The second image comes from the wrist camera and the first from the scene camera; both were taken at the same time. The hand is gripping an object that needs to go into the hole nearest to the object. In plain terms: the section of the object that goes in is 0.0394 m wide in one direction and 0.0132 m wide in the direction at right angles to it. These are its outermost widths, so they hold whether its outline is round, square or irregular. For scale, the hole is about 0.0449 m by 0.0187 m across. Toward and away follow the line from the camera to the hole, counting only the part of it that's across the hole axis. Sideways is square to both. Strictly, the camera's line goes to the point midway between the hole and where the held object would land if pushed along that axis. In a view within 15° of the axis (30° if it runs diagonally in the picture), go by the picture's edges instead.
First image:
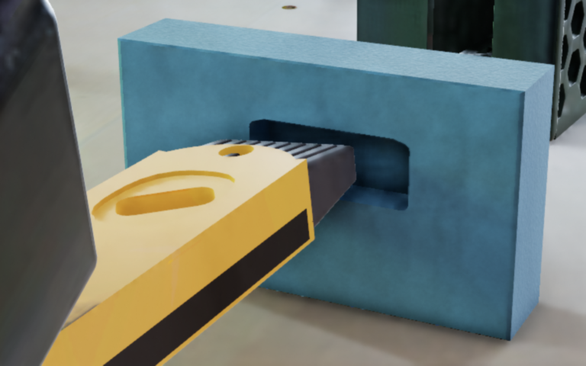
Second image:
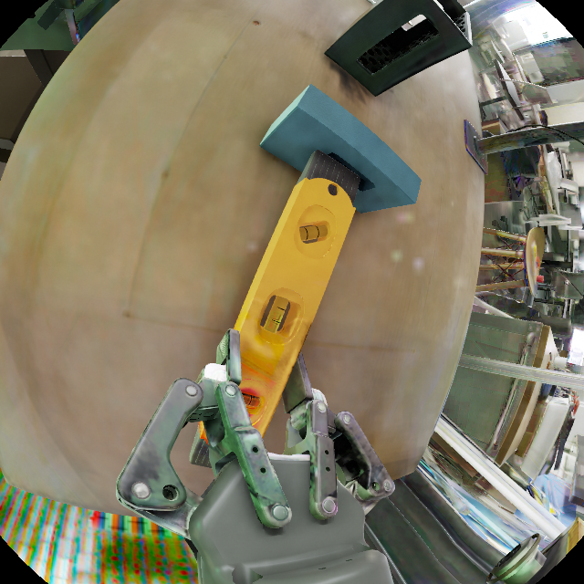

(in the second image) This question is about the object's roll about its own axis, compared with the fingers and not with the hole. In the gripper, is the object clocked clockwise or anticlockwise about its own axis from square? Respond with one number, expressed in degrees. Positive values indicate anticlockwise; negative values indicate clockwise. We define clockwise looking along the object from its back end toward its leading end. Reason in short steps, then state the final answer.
Across its leading end, its midline runs from (314, 150) to (358, 178)
Square in the fingers, that would run from (315, 149) to (356, 179)
So it's rolled about 5° anticlockwise
Answer: 5

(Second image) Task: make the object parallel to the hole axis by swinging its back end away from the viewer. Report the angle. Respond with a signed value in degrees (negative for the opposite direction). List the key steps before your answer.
Leading end at (337, 164)
50 mm back along its center line: (313, 222)
If it were straight, that would be at (313, 222)
The difference has a component of 0.1 px toward the viewer
At about 0.51 px/mm, that's 0.1 / 0.51 = 0.2 mm
Its back end leans asin(0.2 / 50) = 0° that way
Answer: 0

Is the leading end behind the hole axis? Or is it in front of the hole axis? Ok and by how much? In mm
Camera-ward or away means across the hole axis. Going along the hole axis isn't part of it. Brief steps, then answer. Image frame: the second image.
The second image: leading end at (337, 164), hole at (348, 173)
The first image: leading end at (288, 158), hole at (326, 163)
Let g be the gap along the axis, d the offset away from the second image's camera, and s the offset to the right in the second image
s ≈ -10.0 mm
In the second image it looks -2.7 mm out along the axis: 0.84 g + 0.54 d + 0.02 s = -2.7
In the first image it looks -7.0 mm across the axis (down is positive): 0.97 d + 0.24 s = -7.0
Solving: g = 0.1 mm, d = -4.7 mm
Answer: In front, 4.7 mm

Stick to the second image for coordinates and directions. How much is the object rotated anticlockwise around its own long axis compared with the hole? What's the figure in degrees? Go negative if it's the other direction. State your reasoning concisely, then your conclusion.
Across its leading end, its midline runs from (314, 150) to (358, 178)
Matched to the hole, that would run from (316, 149) to (356, 179)
So it's rolled about 6° anticlockwise
Answer: 6
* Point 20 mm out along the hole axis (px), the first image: (291, 189)
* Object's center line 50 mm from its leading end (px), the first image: (188, 226)
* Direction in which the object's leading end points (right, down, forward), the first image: [0.45, -0.33, 0.83]
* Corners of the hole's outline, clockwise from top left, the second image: (318, 159), (333, 151), (377, 187), (361, 191)
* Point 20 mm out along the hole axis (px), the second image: (340, 194)
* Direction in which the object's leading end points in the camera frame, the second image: [0.37, -0.92, 0.08]
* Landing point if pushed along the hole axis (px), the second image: (337, 164)
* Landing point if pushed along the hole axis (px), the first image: (288, 158)

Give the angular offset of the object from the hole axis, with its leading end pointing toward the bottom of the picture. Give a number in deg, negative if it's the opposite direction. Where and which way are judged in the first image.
0

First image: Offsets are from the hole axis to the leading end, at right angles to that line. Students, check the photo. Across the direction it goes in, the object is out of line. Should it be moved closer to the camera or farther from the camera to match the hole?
Closer

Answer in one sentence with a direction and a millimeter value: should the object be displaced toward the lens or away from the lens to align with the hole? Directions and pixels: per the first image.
It should be displaced 8.7 mm toward the lens.
